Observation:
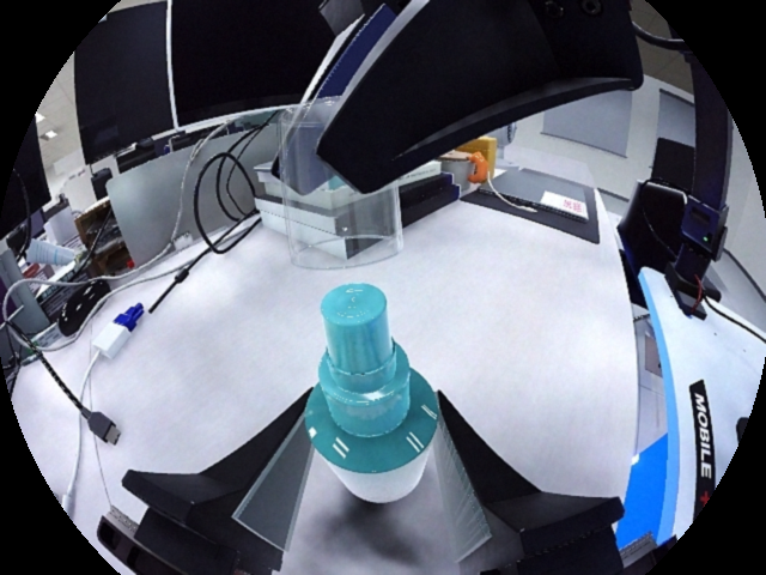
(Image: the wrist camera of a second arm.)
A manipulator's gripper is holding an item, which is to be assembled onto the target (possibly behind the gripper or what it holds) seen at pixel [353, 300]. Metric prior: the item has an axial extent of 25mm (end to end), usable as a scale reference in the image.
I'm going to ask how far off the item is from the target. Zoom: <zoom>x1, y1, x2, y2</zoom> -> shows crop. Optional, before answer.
<zoom>230, 70, 570, 410</zoom>
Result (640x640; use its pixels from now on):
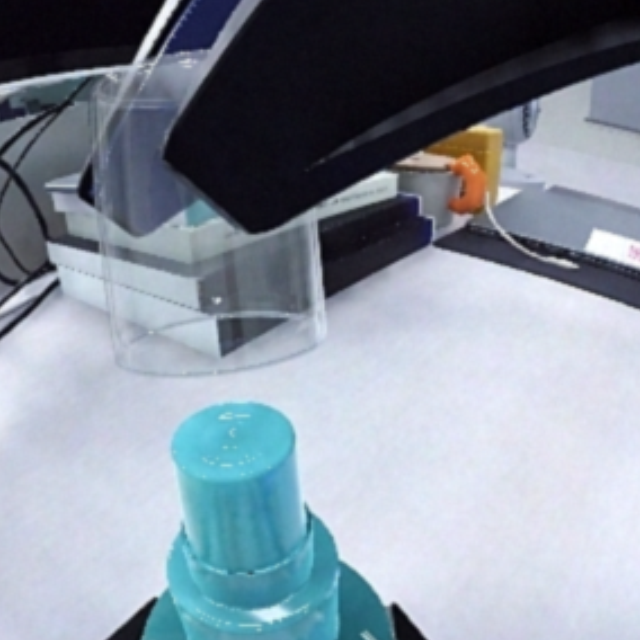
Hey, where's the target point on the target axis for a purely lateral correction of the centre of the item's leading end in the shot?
(219, 333)
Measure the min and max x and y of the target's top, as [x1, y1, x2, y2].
[169, 398, 295, 479]
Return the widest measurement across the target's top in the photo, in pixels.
127
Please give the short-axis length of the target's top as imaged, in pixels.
80
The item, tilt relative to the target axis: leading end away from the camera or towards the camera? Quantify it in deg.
12° towards
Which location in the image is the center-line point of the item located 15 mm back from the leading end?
(203, 184)
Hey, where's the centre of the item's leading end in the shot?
(220, 340)
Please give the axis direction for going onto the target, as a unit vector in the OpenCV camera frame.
[0.03, 0.81, 0.59]
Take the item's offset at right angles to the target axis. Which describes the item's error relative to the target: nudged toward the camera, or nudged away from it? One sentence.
It's nudged toward the camera.
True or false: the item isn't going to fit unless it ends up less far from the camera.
False
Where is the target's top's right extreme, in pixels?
(295, 426)
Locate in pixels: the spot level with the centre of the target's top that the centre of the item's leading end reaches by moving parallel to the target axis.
(233, 444)
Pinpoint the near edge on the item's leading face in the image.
(224, 375)
